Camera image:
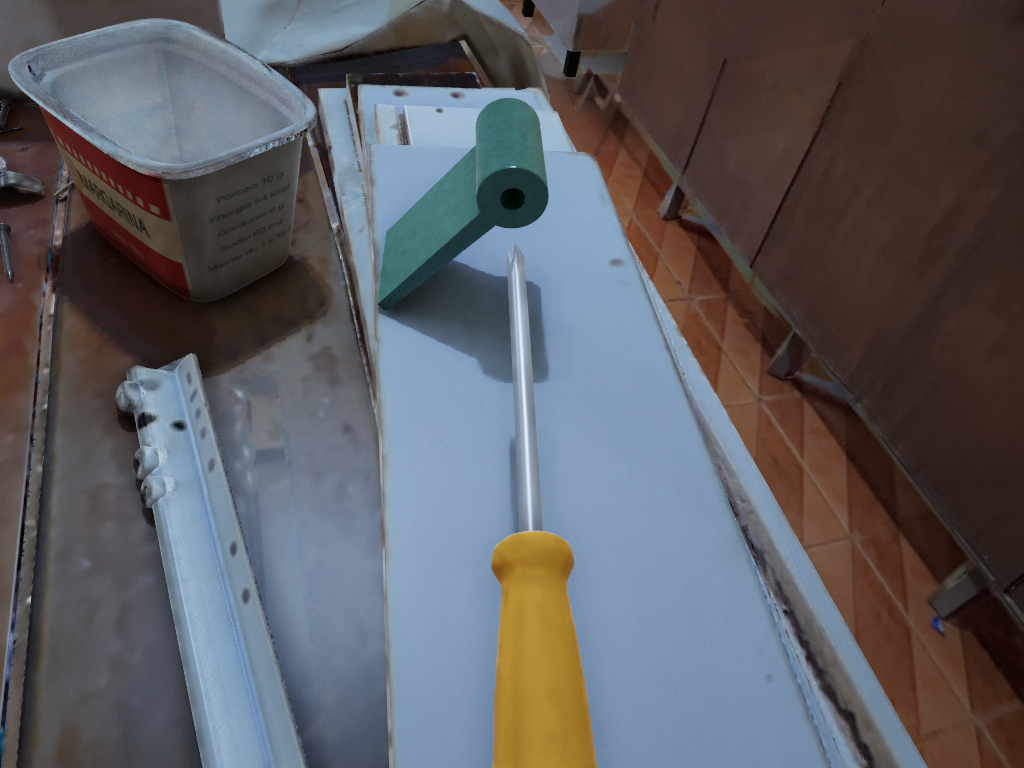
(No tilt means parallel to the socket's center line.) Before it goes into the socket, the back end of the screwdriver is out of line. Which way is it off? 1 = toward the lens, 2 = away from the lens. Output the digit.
2
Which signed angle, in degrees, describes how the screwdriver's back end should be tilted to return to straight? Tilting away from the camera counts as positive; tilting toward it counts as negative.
-5°
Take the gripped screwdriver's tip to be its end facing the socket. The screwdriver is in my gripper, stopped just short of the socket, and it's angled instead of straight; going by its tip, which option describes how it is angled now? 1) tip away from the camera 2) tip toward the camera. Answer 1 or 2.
2
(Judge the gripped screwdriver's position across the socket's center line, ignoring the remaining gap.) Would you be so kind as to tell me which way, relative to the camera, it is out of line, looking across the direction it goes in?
Toward the camera
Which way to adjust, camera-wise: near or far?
Far.
